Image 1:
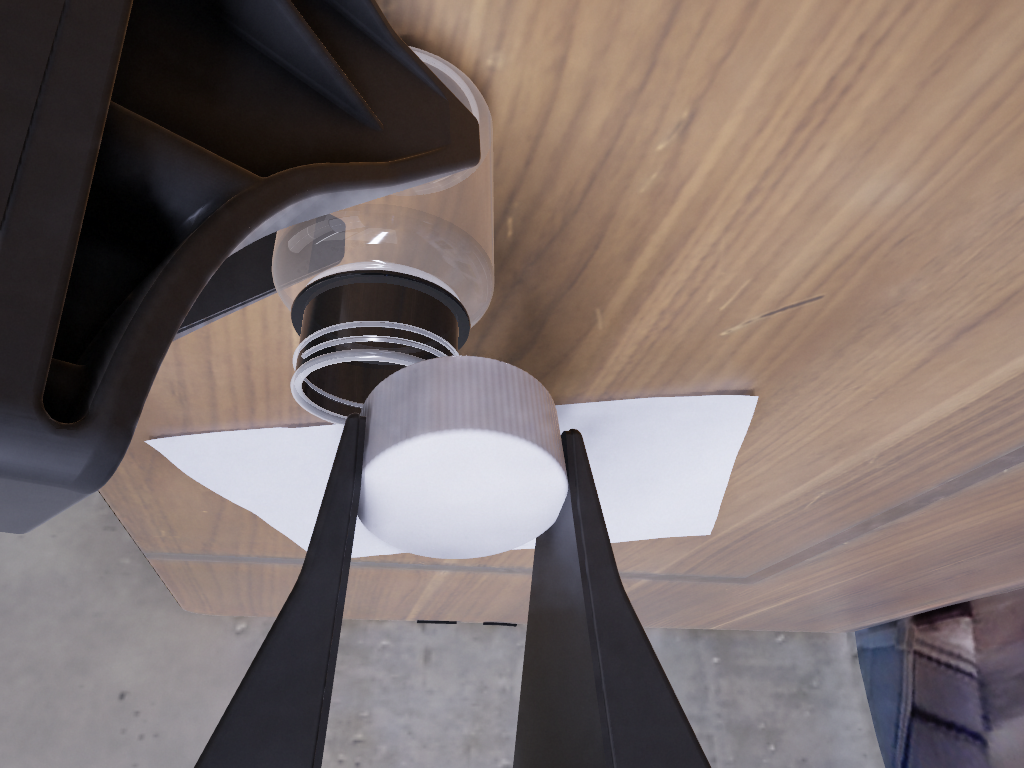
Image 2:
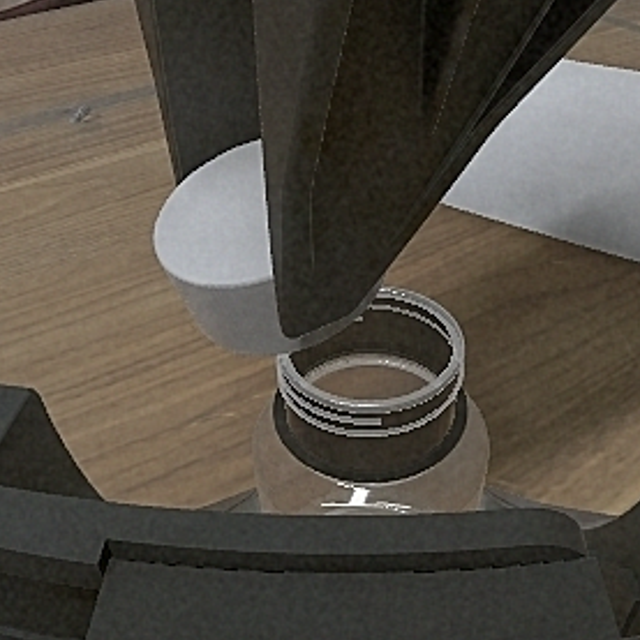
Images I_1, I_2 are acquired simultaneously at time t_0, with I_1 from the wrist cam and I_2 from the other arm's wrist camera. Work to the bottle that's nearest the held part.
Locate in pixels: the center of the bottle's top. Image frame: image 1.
x=376, y=398

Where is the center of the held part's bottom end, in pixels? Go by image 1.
x=455, y=421

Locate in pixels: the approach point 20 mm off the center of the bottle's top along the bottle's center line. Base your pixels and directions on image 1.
x=368, y=495

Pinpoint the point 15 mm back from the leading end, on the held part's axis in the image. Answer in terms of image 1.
x=457, y=486

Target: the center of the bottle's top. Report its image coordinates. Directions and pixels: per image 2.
x=370, y=339

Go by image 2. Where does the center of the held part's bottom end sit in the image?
x=288, y=279

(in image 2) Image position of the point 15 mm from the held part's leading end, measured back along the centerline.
x=259, y=218

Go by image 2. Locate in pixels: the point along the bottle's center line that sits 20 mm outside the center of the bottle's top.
x=369, y=244

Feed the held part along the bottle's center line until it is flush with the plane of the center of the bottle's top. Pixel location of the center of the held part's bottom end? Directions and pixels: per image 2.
x=290, y=310

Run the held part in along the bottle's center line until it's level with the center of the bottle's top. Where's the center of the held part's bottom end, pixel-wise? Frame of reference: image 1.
x=456, y=388

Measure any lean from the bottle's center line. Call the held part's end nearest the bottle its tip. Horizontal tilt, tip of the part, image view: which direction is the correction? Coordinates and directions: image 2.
Left

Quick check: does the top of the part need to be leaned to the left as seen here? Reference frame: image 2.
No.

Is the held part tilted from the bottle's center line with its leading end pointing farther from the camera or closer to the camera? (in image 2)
Farther

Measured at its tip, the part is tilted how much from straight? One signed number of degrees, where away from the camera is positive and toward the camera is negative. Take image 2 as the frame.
+9°

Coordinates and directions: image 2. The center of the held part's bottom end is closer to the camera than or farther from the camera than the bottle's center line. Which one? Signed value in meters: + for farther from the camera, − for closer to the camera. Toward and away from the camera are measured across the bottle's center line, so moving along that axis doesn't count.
+0.009

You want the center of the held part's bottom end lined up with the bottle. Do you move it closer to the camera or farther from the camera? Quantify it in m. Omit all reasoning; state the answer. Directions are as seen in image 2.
Closer, 0.009 m
